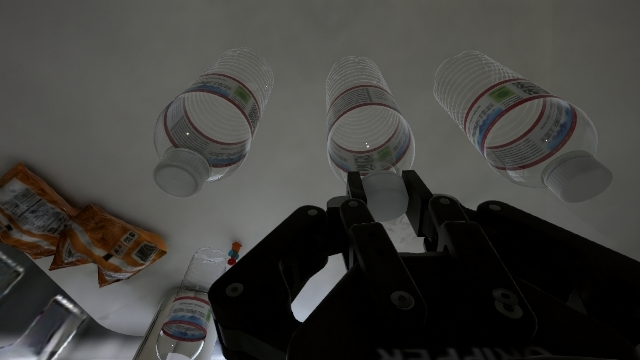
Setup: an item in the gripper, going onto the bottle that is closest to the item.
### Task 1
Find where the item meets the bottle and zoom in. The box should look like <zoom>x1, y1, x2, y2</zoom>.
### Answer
<zoom>340, 130, 440, 230</zoom>
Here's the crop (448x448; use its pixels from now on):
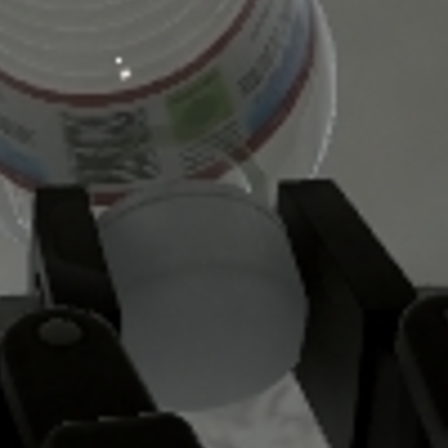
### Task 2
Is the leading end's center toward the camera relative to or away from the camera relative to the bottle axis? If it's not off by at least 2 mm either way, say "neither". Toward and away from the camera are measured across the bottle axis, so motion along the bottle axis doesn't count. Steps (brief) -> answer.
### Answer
Leading end at (179, 263), bottle at (166, 214)
Gap along the axis ≈ 16.3 mm
Pushed straight on, it lands at (160, 189)
Its miss has a component of 25.8 px toward the camera
Scale that way ≈ 5.48 px/mm
Offset = 25.8 / 5.48 = 4.7 mm
Answer: toward
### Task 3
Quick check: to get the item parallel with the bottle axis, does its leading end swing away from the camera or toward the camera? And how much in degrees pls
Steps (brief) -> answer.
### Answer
Leading end at (179, 263)
10 mm back along its center line: (192, 316)
If it were straight, that would be at (192, 313)
The difference has a component of 2.1 px away from the camera
At about 5.82 px/mm, that's 2.1 / 5.82 = 0.4 mm
Its rear end leans asin(0.4 / 10) = 2° that way, so its leading end points toward the camera
Answer: away, 2°
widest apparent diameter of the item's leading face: 219 px
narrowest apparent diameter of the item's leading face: 154 px
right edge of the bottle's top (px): (270, 188)
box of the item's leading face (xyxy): [72, 179, 288, 337]
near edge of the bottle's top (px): (144, 133)
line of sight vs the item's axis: 43°
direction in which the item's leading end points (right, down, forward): [0.00, -0.64, 0.77]
